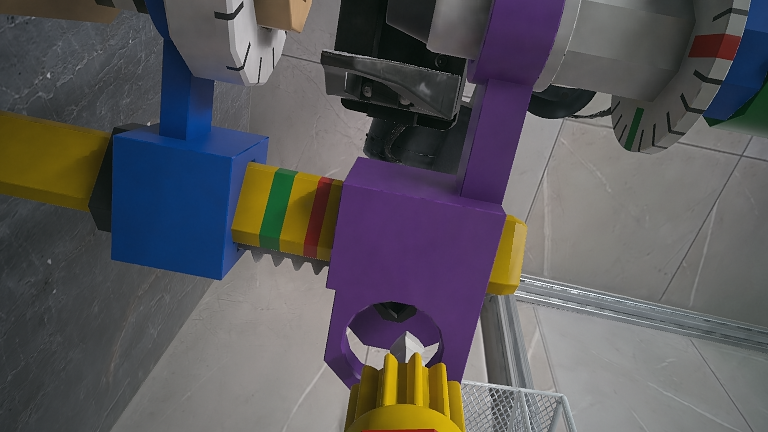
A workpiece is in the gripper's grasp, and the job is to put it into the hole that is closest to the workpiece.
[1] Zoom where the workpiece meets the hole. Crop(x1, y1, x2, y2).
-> crop(310, 240, 500, 430)
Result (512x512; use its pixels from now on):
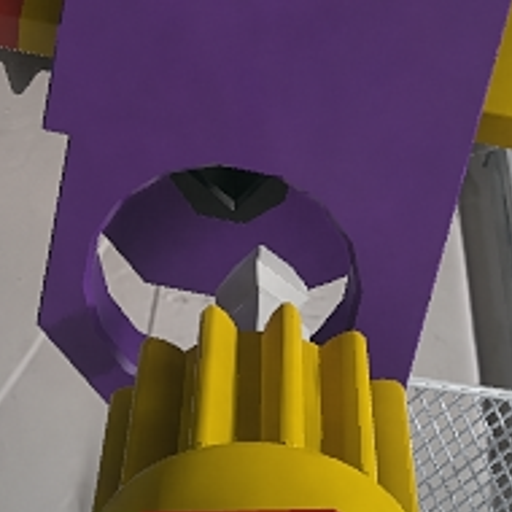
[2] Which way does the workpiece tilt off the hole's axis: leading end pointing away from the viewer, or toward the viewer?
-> toward
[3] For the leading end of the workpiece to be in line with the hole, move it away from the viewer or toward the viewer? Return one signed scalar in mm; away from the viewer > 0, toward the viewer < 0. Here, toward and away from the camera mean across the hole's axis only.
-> 4.1
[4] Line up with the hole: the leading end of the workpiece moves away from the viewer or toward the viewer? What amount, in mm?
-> away, 4.1 mm
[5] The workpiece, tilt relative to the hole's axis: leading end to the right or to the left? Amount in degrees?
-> left, 1°
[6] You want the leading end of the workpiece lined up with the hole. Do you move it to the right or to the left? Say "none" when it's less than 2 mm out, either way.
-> left
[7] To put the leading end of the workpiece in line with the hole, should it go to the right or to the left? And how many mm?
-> left, 4.1 mm
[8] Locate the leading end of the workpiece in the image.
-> (262, 267)
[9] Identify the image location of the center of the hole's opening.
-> (232, 167)
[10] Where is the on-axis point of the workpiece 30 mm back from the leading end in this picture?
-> (257, 484)
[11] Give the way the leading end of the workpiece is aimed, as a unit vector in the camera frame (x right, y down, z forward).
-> [0.05, -0.39, 0.92]
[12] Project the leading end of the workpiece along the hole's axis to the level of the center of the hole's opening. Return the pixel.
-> (266, 140)
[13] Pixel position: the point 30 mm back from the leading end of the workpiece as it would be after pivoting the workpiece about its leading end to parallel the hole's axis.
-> (254, 457)
